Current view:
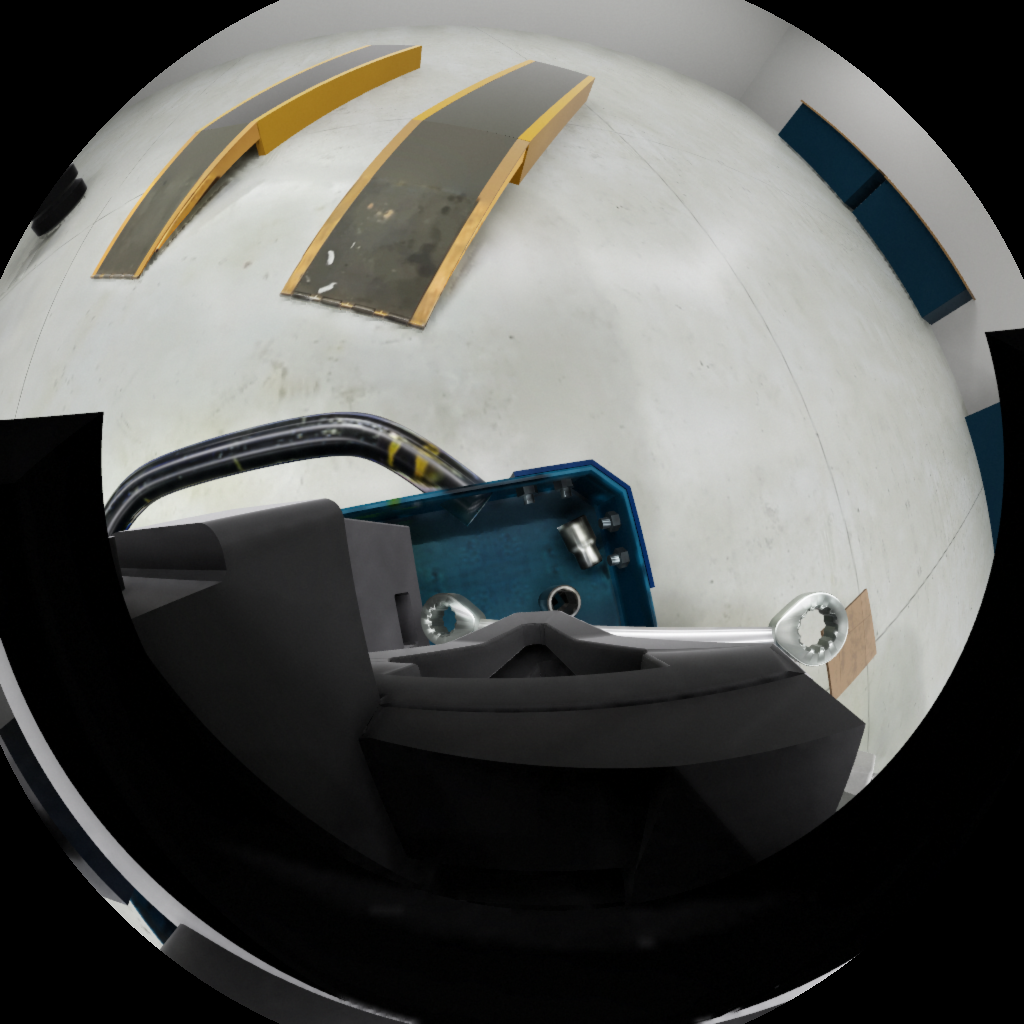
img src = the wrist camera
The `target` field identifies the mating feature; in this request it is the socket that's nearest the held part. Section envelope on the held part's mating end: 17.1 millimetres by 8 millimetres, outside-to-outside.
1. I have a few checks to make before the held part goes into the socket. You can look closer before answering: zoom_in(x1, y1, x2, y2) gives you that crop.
zoom_in(370, 570, 500, 700)
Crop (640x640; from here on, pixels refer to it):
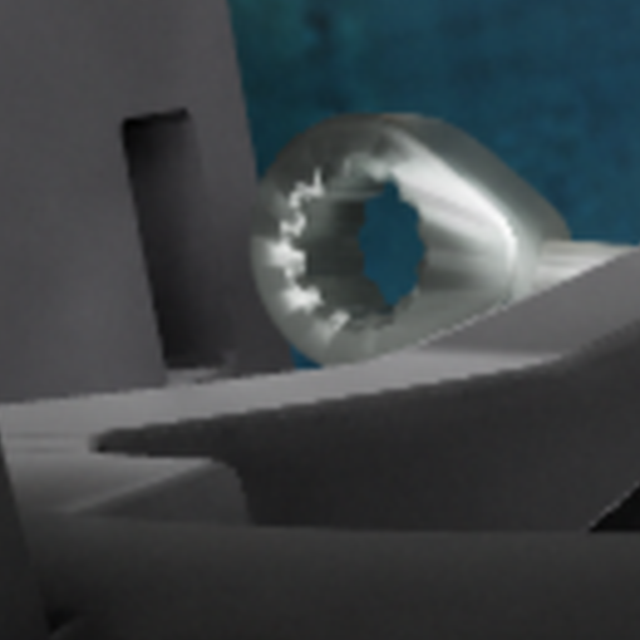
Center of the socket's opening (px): (180, 246)
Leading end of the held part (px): (280, 231)
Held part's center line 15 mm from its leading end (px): (471, 252)
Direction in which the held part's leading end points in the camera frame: [-0.92, 0.04, 0.40]
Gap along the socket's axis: 8.4 mm
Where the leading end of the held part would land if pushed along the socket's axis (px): (177, 243)
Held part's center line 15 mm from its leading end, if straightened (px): (481, 204)
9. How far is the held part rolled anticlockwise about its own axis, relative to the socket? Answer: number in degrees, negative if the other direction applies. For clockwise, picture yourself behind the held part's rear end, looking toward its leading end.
-8
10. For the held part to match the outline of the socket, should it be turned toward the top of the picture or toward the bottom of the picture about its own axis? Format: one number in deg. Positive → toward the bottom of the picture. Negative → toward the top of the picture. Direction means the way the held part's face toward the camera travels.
8
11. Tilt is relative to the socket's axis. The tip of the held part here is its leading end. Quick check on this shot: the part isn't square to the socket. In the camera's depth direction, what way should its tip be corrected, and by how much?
Toward the camera, 7°
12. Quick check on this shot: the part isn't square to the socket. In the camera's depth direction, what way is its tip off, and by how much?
Away from the camera, 7°
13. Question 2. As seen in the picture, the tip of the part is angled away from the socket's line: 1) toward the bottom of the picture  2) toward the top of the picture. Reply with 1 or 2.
2
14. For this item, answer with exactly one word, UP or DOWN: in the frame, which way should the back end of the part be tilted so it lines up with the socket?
UP
